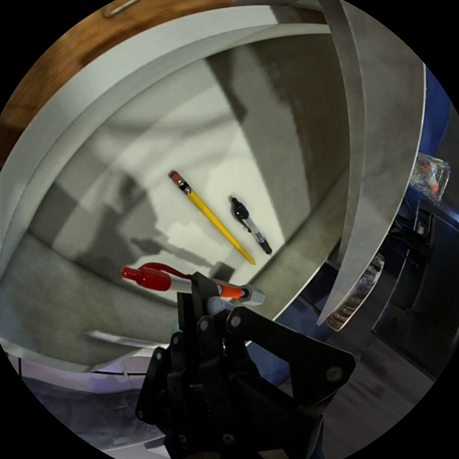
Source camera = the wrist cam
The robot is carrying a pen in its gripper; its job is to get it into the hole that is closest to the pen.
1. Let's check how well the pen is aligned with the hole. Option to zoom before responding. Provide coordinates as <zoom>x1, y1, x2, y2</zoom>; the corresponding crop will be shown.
<zoom>200, 240, 300, 340</zoom>
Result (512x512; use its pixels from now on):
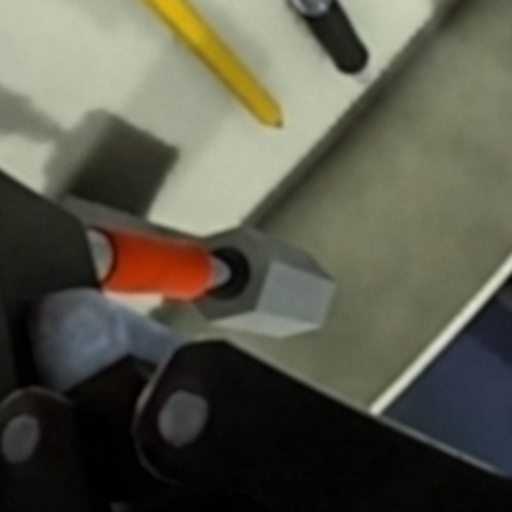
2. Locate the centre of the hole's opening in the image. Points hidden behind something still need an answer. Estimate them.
[224, 273]
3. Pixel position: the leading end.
[220, 273]
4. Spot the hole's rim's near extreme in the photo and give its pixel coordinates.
[249, 281]
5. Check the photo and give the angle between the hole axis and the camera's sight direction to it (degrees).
28°
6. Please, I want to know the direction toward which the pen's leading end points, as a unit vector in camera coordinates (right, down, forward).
[0.46, 0.36, 0.81]
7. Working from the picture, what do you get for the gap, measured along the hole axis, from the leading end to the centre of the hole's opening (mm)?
1.4 mm
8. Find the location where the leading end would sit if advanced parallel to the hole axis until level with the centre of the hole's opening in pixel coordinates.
[223, 274]
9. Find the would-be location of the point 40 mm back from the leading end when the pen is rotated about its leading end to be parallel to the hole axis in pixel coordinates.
[123, 241]
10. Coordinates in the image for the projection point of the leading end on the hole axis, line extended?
[221, 272]
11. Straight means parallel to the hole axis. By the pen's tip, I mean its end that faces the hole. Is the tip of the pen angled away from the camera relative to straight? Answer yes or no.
yes
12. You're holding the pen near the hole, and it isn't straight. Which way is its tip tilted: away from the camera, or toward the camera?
away
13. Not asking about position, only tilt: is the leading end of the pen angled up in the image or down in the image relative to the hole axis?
Up
